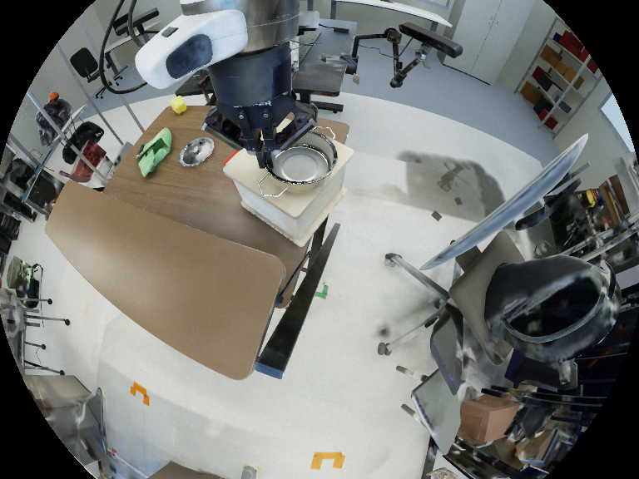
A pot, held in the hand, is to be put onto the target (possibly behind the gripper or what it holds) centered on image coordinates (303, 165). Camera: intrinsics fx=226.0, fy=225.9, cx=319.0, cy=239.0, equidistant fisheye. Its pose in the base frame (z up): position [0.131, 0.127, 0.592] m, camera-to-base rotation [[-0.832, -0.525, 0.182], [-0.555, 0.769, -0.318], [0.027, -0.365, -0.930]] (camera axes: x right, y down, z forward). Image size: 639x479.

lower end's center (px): (299, 167)
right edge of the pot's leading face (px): (329, 166)
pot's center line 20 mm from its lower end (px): (299, 158)
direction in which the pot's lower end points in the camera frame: [-0.07, 0.33, 0.94]
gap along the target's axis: 0.0031 m
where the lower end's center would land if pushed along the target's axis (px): (300, 168)
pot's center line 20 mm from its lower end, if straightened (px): (299, 158)

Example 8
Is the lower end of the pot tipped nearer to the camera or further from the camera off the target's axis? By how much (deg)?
2° further

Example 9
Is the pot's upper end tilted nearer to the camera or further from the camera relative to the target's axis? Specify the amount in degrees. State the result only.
2° nearer

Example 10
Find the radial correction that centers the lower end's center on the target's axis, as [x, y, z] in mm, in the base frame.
[-0.5, -7.7, 0.0]

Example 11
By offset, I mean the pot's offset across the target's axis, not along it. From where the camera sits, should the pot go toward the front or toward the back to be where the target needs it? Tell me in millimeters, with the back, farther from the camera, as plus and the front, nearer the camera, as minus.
+5.7 mm

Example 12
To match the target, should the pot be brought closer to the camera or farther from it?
Farther

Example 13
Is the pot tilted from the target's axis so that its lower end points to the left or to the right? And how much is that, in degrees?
2° left

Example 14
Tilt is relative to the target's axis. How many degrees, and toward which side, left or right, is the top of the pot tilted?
2 degrees, right

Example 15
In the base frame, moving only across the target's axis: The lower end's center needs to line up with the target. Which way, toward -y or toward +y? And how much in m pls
0.0077 m -y

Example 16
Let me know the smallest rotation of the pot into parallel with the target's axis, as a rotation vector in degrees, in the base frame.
[0, 3, 0]
